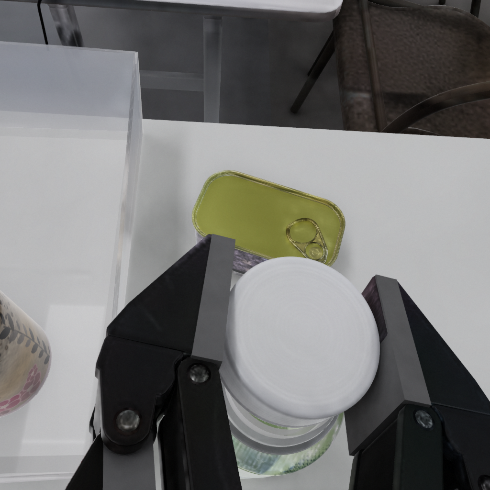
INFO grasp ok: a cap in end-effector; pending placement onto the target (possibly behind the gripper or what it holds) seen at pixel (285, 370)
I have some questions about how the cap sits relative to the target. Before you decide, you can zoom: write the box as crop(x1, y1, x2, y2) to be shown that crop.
crop(180, 210, 450, 480)
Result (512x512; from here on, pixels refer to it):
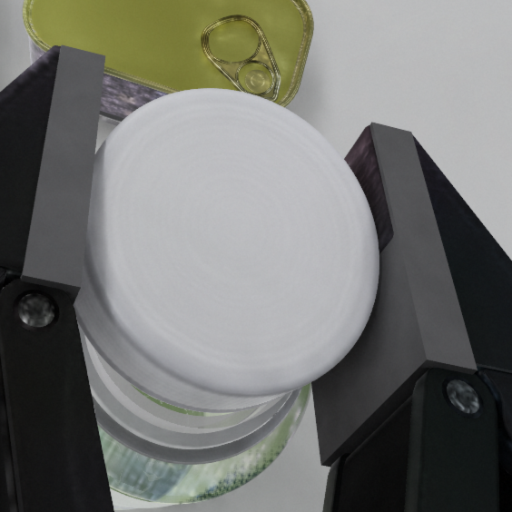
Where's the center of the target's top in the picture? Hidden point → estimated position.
(201, 303)
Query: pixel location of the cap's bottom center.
(205, 254)
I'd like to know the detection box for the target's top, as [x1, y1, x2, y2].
[85, 193, 315, 429]
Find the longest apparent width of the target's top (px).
240 px
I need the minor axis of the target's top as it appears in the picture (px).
224 px
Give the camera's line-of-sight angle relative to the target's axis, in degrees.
15°
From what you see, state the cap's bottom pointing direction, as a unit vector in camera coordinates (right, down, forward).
[-0.24, 0.47, 0.85]
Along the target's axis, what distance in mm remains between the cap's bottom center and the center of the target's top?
Unclear when looking along the axis: probably 17 to 31 mm. A look from the side would settle it.
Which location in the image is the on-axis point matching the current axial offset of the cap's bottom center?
(224, 274)
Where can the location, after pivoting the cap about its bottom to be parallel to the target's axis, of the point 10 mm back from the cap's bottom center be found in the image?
(219, 233)
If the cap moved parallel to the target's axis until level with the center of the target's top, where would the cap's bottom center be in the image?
(185, 286)
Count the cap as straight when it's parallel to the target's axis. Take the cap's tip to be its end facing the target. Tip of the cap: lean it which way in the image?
Right
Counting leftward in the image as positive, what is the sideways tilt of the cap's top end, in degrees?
-9°
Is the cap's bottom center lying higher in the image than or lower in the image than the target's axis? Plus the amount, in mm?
higher, 2.5 mm
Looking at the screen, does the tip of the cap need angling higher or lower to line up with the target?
Higher
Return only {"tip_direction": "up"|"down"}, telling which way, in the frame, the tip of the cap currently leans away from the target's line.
{"tip_direction": "down"}
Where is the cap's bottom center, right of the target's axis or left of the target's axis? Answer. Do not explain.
left
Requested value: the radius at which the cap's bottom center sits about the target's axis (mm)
3.4 mm
